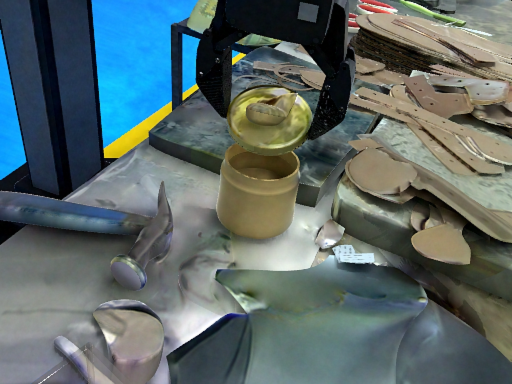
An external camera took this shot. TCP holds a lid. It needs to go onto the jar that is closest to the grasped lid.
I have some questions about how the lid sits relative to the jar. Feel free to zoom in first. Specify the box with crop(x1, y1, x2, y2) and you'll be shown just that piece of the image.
crop(210, 70, 340, 200)
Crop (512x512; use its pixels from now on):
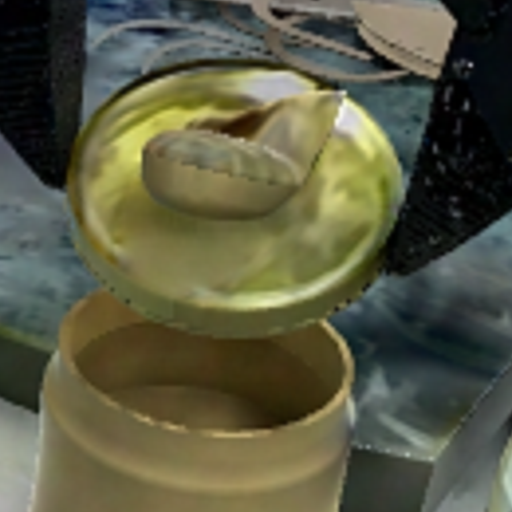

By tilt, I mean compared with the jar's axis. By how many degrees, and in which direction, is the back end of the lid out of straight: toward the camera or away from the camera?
20°, toward the camera

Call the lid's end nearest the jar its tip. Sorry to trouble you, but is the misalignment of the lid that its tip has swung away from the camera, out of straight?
Yes

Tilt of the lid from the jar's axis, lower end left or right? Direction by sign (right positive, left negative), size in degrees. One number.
3

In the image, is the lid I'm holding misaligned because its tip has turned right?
Yes

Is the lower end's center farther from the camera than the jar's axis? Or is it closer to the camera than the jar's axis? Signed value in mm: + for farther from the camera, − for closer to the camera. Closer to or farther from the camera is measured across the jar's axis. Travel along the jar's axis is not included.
-0.2

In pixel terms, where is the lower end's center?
(233, 204)

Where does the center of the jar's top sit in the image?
(207, 348)

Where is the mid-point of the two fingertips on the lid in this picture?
(221, 264)

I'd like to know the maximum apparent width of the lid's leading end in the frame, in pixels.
335

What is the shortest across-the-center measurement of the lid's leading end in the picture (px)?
254

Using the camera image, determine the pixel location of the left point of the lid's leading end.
(67, 184)

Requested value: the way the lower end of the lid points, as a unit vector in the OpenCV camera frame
[-0.03, 0.54, 0.84]

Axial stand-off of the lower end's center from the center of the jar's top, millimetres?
44.0 mm

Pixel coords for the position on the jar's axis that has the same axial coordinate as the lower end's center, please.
(229, 203)

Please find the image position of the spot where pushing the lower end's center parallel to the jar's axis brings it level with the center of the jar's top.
(210, 349)

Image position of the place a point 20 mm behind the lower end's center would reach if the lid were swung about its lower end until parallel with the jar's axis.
(244, 133)
